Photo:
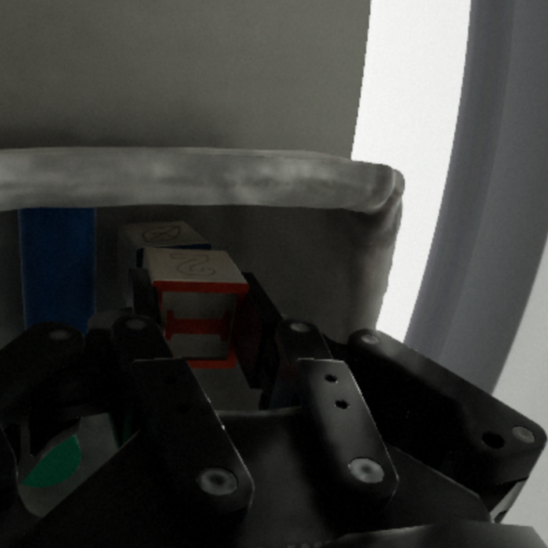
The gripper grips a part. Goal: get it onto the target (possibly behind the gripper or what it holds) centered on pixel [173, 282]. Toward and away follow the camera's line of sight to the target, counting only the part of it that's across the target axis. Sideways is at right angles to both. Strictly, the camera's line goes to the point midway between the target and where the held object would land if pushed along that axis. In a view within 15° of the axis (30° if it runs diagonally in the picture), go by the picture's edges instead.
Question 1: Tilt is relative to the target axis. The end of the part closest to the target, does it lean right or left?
It leans right.

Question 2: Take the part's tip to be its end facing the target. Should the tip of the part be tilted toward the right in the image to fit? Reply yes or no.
no

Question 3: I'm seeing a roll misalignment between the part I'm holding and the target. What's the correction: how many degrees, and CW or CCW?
3° CCW

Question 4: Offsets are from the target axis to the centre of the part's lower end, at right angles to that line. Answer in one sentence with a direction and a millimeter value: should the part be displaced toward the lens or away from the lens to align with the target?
It should be displaced 4.3 mm away from the lens.

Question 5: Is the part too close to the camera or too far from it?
Too close

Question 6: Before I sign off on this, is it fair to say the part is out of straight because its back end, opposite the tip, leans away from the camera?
No

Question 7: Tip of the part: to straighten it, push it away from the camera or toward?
Toward

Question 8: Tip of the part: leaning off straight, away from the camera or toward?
Away
